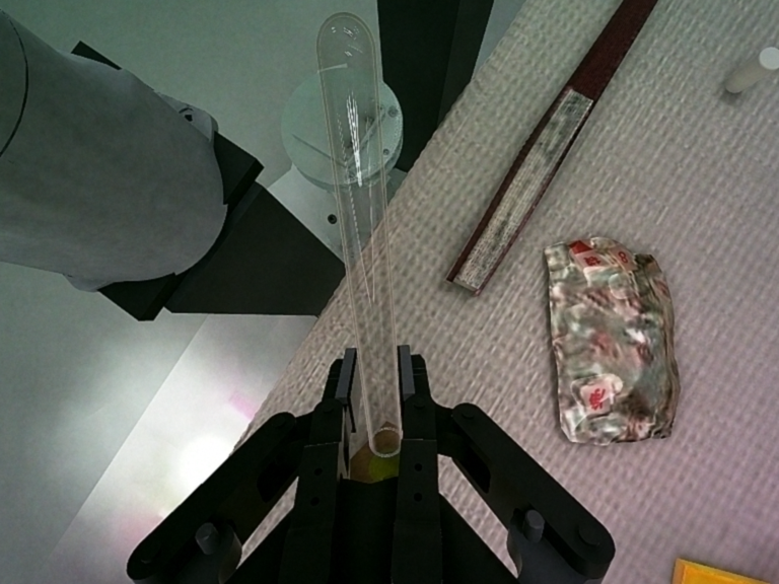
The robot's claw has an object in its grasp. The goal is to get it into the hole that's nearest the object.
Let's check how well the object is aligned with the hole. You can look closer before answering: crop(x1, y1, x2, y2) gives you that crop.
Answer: crop(310, 280, 530, 500)
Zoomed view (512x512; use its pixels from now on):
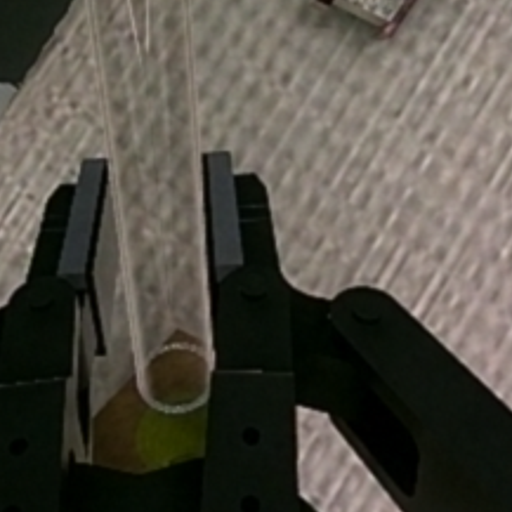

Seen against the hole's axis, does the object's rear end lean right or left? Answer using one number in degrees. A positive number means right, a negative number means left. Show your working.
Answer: Leading end at [177, 377]
50 mm back along its center line: [161, 226]
If it were straight, that would be at [159, 216]
The difference has a component of 0.9 px right
At about 4.39 px/mm, that's 0.9 / 4.39 = 0.2 mm
Its rear end leans asin(0.2 / 50) = 0° that way
Answer: 0

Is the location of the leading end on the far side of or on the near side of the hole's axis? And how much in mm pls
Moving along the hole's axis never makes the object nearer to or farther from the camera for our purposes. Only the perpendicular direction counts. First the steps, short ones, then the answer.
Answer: Leading end at [177, 377], hole at [186, 434]
Gap along the axis ≈ 17.9 mm
Pushed straight in, it lands at [182, 428]
Its miss has a component of 6.2 px to the far side
Scale that way ≈ 3.3 px/mm
Offset = 6.2 / 3.3 = 1.9 mm
Answer: Far side, 1.9 mm

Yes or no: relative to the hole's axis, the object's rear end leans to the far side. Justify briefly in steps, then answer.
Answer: If it were straight, the object would be seen about 43° from end-on
It's seen about 39° from end-on
Its rear end leans 43 - 39 = 4° to the near side, so its leading end points to the far side
Answer: No

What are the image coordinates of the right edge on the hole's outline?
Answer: [226, 428]

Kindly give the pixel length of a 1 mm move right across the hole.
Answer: 3.8

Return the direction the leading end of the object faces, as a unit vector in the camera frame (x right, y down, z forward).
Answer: [0.07, 0.89, 0.45]
